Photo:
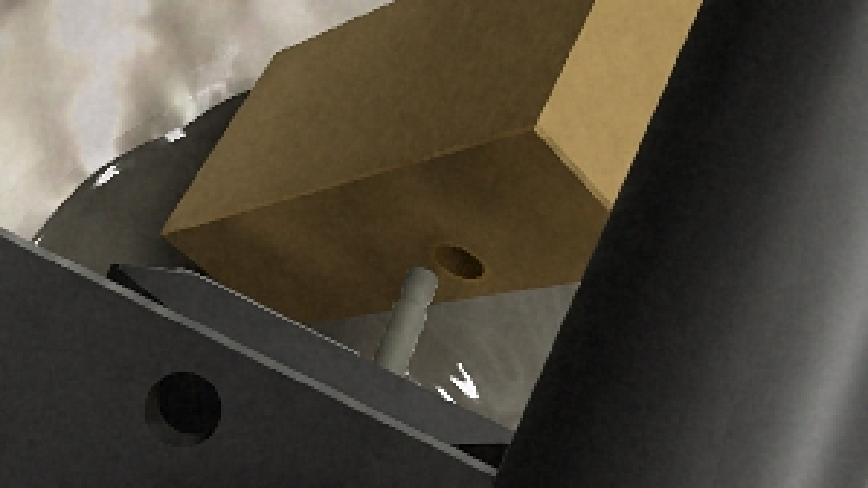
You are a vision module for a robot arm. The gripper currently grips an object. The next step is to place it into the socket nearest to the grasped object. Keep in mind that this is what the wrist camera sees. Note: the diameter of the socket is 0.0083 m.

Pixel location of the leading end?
(423, 276)
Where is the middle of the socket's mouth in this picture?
(458, 262)
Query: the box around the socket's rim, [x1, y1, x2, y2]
[434, 245, 483, 278]
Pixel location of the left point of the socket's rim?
(434, 250)
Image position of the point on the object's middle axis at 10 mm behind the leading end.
(401, 333)
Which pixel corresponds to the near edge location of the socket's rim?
(464, 250)
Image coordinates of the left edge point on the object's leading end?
(407, 269)
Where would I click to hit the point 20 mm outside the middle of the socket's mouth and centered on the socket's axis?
(406, 369)
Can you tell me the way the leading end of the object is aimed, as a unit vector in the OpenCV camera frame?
[0.31, -0.83, 0.47]
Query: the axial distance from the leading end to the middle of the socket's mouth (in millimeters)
7.2
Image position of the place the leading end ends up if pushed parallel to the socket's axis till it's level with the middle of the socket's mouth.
(442, 238)
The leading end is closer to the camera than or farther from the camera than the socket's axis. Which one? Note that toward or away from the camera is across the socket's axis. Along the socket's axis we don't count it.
Closer
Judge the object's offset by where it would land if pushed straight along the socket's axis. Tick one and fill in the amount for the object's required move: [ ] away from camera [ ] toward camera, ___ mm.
Away from camera, 4.4 mm
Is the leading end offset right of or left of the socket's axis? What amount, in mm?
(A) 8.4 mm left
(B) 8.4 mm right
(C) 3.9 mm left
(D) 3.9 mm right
C
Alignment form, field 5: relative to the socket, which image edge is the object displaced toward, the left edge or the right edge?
Left edge
